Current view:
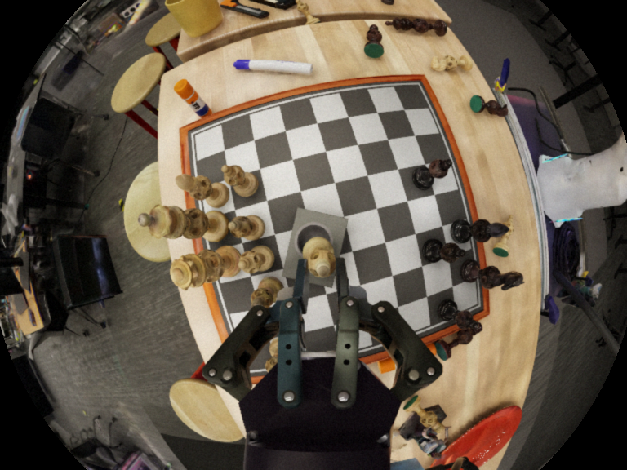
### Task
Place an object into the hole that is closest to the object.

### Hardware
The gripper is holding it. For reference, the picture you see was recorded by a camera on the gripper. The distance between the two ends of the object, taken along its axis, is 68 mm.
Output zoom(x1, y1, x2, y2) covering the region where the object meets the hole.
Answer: zoom(270, 200, 370, 300)
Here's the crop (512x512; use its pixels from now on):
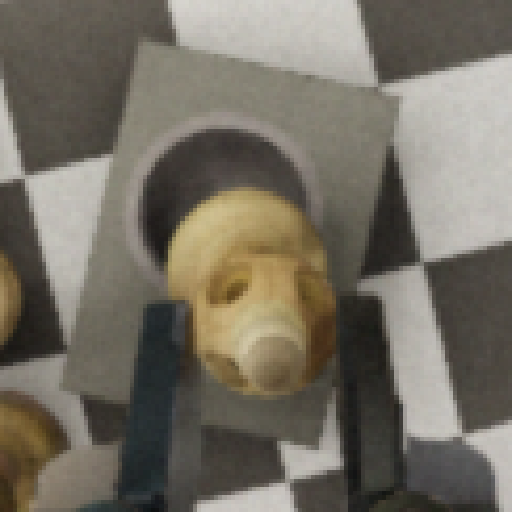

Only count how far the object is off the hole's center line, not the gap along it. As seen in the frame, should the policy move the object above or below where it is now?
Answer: Above

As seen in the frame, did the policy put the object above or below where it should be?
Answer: Below

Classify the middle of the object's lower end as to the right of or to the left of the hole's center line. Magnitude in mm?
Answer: 4.0 mm right

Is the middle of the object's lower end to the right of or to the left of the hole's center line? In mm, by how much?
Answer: 4.0 mm right

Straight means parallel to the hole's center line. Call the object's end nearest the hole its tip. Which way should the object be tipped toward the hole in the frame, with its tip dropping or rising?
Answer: dropping

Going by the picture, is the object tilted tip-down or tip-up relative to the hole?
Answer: tip-up

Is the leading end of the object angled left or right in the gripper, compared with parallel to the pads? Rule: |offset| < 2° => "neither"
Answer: left

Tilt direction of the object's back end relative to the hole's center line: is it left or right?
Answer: right

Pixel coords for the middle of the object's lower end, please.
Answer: (244, 266)

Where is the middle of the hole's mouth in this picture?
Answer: (223, 213)

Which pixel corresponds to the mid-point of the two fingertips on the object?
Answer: (265, 341)

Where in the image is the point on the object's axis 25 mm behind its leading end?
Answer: (255, 296)

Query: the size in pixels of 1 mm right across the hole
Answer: 5.4

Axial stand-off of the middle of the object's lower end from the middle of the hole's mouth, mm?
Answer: Unclear when looking along the axis: probably 0 to 17 mm. A side view would settle it.

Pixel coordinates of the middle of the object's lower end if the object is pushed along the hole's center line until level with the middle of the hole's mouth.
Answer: (244, 264)
